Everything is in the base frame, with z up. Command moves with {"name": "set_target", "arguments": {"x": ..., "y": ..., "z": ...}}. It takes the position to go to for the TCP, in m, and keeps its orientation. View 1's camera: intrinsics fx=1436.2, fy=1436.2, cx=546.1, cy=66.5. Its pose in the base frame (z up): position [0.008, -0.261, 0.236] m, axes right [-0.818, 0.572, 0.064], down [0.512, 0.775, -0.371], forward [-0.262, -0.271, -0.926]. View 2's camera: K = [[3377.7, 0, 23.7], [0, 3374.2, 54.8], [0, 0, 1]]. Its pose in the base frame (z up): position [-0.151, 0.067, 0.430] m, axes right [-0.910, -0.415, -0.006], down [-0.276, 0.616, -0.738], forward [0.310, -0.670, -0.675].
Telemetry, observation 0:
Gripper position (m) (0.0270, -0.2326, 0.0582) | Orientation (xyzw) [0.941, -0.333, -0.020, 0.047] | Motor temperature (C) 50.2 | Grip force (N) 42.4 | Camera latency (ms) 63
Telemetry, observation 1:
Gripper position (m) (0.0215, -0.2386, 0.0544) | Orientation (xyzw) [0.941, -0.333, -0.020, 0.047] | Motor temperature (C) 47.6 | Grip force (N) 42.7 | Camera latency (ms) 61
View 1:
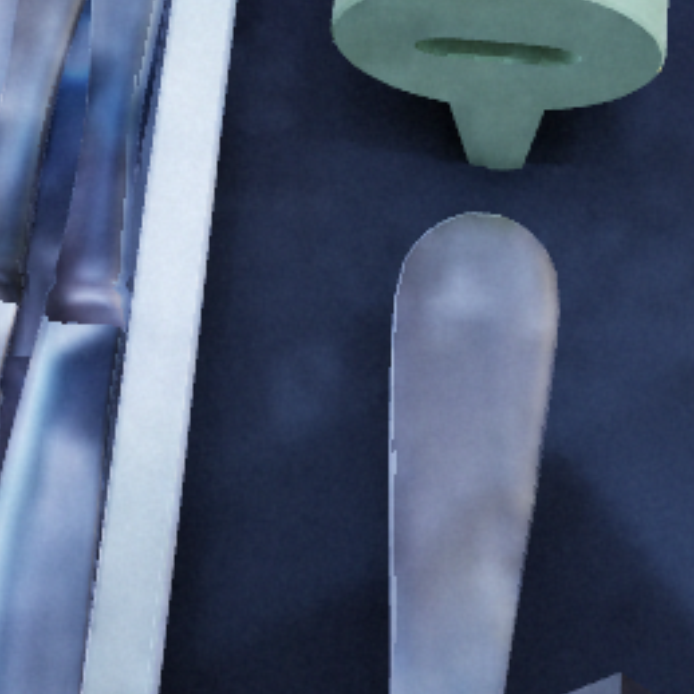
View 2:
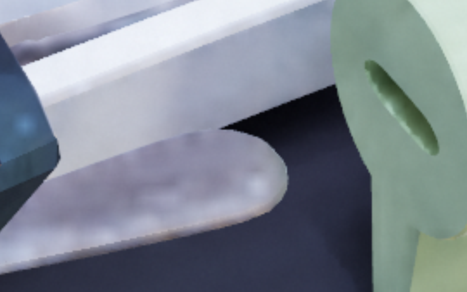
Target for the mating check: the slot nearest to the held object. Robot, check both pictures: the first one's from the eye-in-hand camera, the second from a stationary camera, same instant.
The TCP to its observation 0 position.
{"name": "set_target", "arguments": {"x": 0.0270, "y": -0.2326, "z": 0.0582}}

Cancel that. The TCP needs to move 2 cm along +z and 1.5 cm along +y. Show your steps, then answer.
Now at (0.0215, -0.2386, 0.0544)
Move by (0.0000, 0.0150, 0.0200)
x: 0.0215 + 0.0000 = 0.0215
y: -0.2386 + 0.0150 = -0.2236
z: 0.0544 + 0.0200 = 0.0744
So: {"name": "set_target", "arguments": {"x": 0.0215, "y": -0.2236, "z": 0.0744}}

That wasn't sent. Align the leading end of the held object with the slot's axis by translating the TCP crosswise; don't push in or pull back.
{"name": "set_target", "arguments": {"x": 0.0216, "y": -0.2387, "z": 0.0559}}
